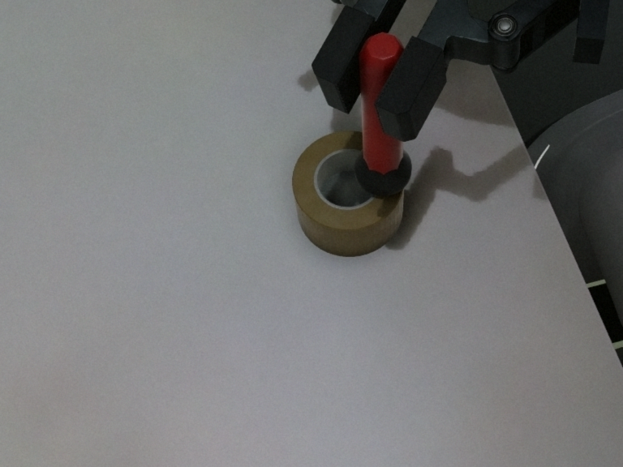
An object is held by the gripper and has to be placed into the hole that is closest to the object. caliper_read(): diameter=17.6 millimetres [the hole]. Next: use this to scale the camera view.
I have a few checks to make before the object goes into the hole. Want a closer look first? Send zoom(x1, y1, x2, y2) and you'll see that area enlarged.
zoom(270, 60, 490, 280)
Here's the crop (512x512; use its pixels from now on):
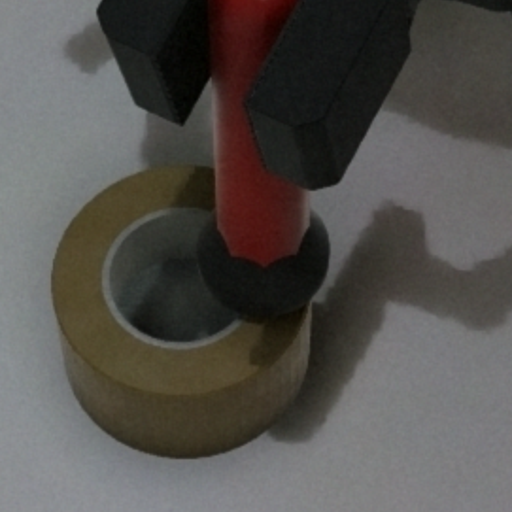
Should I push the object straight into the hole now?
Not yet. Shift the object 10 mm left and 1 mm to the near side. Then slide it straight in.
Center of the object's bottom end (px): [263, 259]
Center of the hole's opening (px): [181, 277]
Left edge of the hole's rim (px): [108, 279]
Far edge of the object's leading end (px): [260, 201]
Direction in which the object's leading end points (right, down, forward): [0.07, 0.41, 0.91]
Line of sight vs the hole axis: 26.9°
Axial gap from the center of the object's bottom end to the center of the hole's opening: 2 mm
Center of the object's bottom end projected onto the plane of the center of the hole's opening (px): [263, 265]
